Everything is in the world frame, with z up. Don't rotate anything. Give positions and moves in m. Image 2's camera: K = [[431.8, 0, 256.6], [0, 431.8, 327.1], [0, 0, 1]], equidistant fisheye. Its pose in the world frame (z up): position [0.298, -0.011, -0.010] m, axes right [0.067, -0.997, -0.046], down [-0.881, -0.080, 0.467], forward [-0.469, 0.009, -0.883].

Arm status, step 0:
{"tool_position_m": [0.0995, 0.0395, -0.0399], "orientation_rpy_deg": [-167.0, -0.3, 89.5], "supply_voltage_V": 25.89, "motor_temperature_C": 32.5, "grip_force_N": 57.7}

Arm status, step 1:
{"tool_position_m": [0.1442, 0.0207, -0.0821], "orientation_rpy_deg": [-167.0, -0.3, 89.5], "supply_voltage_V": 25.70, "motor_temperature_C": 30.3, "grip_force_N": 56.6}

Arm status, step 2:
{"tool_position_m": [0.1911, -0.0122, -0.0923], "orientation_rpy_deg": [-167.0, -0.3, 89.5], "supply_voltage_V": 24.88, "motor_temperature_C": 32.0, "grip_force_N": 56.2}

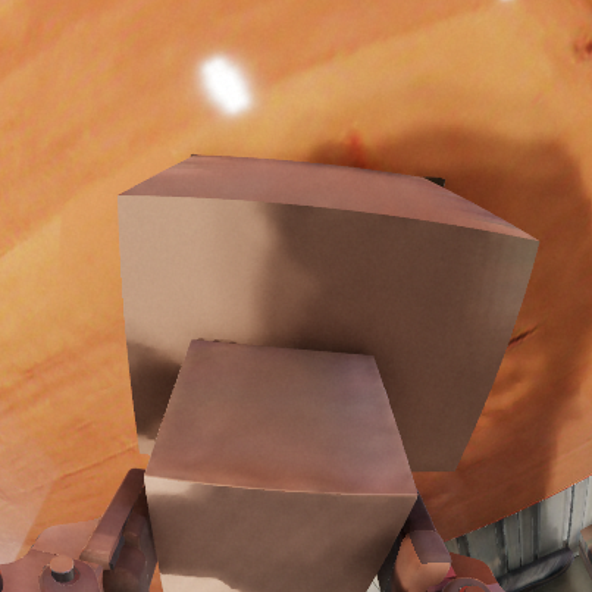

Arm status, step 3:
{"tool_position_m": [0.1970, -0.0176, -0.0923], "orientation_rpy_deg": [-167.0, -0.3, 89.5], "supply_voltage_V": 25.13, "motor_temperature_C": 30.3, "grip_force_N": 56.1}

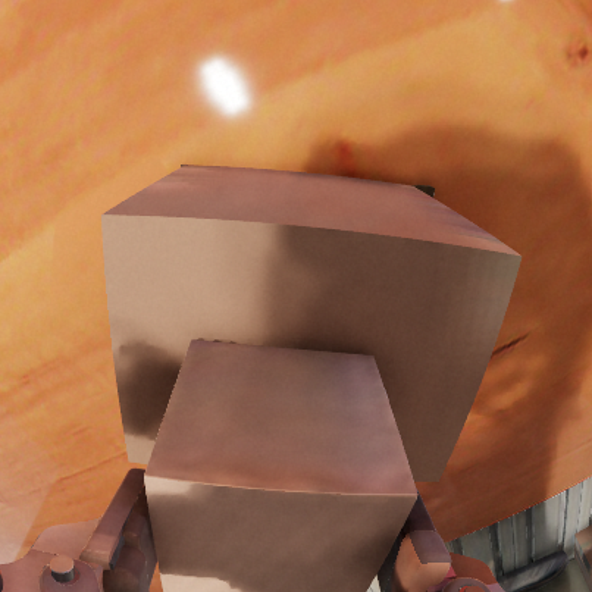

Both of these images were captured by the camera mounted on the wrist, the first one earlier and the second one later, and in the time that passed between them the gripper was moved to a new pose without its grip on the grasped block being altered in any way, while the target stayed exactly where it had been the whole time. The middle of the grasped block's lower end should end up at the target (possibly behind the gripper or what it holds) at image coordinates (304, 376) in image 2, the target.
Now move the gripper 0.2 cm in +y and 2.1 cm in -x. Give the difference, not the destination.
[-0.0210, 0.0020, 0.0000]
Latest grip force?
56.1 N
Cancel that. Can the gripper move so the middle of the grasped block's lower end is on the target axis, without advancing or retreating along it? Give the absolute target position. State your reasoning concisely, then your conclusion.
Now at [0.1970, -0.0176, -0.0923]
Move by [0.0182, -0.0083, 0.0000]
x: 0.1970 + 0.0182 = 0.2152
y: -0.0176 - 0.0083 = -0.0259
z: -0.0923 + 0.0000 = -0.0923
=> [0.2152, -0.0259, -0.0923]
